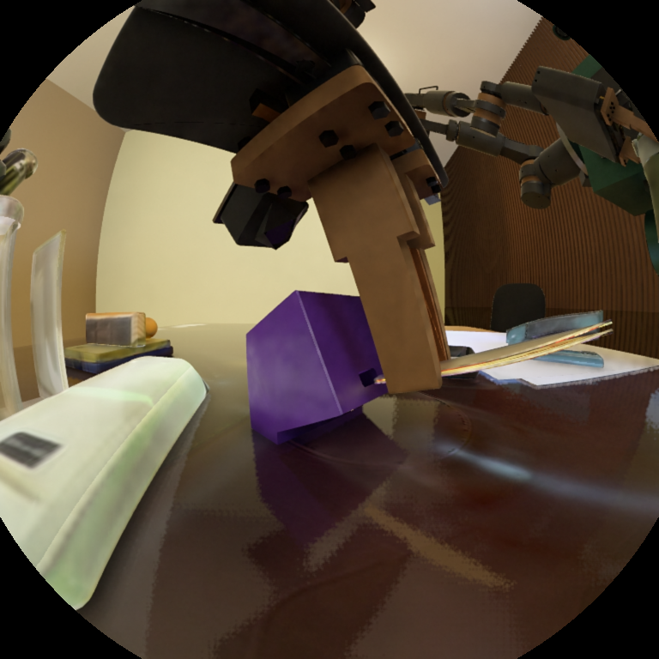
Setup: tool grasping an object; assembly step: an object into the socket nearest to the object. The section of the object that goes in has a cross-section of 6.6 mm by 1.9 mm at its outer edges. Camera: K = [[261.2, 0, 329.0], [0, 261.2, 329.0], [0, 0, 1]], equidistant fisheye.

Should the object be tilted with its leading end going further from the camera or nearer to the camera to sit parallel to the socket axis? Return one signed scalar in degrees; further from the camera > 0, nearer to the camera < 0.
+1.1
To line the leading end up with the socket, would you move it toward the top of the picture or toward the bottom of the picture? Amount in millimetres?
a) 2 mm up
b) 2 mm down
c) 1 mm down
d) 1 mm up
a
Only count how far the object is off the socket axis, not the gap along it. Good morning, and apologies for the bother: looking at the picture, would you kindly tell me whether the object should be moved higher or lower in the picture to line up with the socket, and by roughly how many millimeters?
Higher, by 2 mm
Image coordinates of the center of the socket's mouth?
[369, 377]
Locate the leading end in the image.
[377, 379]
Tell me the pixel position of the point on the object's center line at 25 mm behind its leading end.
[456, 365]
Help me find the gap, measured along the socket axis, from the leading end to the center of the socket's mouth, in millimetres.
3 mm
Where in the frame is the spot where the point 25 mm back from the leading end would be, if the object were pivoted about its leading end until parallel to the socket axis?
[450, 347]
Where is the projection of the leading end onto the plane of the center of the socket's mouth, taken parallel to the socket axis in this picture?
[370, 382]
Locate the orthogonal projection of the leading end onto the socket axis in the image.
[376, 374]
